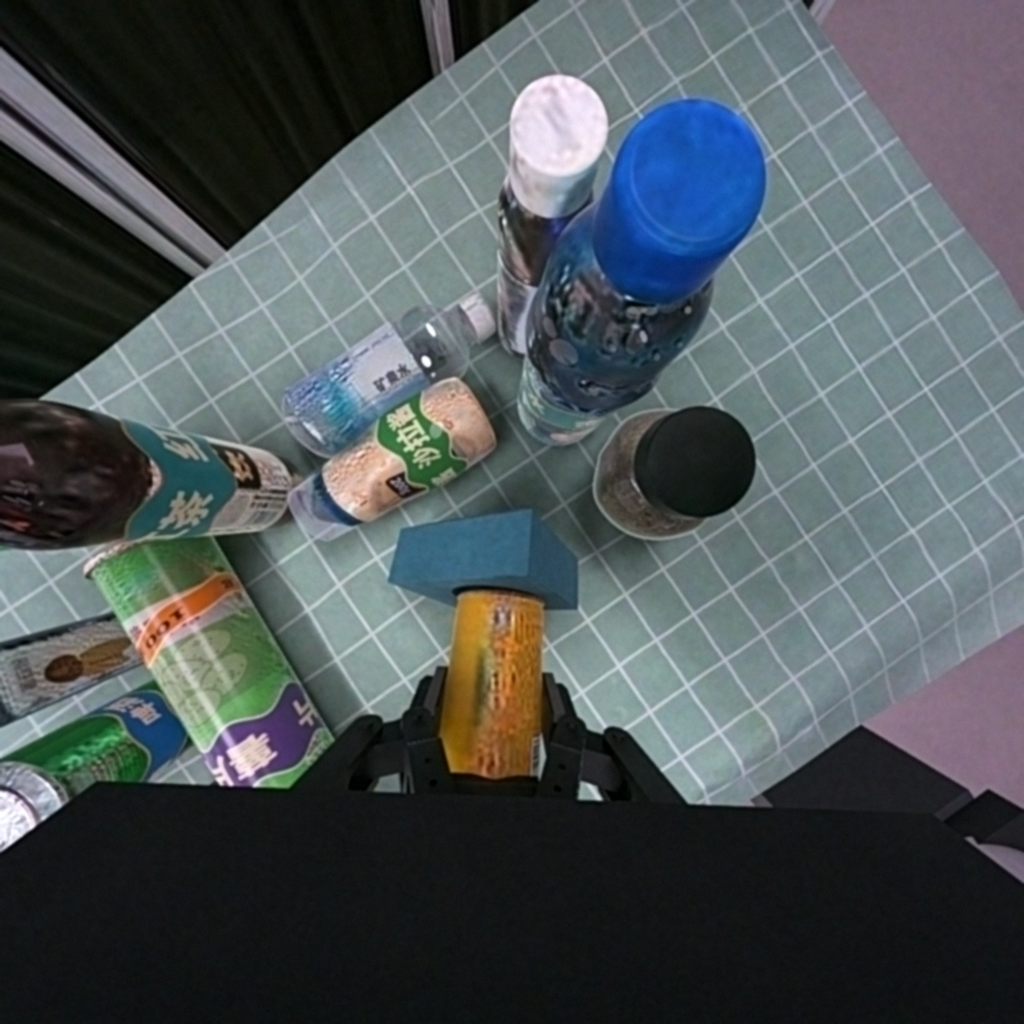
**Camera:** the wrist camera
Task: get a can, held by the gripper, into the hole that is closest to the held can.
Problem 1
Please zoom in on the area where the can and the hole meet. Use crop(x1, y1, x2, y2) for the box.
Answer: crop(390, 510, 660, 780)
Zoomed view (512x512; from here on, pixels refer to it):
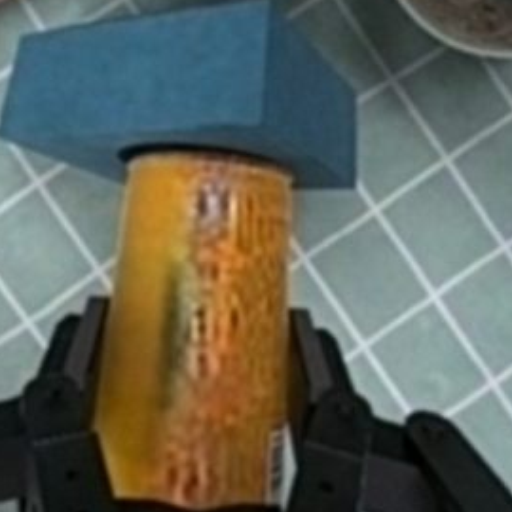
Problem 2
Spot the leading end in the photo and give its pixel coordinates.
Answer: [210, 170]
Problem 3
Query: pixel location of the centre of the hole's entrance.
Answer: [201, 165]
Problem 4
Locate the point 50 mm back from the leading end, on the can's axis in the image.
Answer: [195, 355]
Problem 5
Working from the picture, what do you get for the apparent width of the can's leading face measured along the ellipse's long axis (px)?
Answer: 164 px
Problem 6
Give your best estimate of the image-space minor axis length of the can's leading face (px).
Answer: 33 px
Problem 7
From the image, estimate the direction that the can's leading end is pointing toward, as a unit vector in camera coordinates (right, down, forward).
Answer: [0.07, -0.90, 0.43]
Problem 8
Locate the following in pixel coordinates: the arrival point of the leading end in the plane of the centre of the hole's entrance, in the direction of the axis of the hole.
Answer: [211, 165]
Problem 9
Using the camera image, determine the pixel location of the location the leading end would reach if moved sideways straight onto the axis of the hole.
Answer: [200, 169]
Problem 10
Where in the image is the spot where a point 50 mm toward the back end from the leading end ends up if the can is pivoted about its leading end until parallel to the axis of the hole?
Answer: [191, 355]
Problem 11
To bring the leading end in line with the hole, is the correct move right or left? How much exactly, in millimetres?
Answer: Left, 3 mm
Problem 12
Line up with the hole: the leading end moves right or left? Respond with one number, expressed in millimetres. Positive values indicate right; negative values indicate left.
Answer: -3
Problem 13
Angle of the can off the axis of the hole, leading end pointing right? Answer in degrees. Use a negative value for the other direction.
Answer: -1
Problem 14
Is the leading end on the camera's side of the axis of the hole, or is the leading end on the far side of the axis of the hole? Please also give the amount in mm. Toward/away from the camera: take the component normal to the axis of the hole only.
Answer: Can't tell exactly from this view: probably between 4 mm to the camera's side and 8 mm to the far side. A closer look or another angle would help.
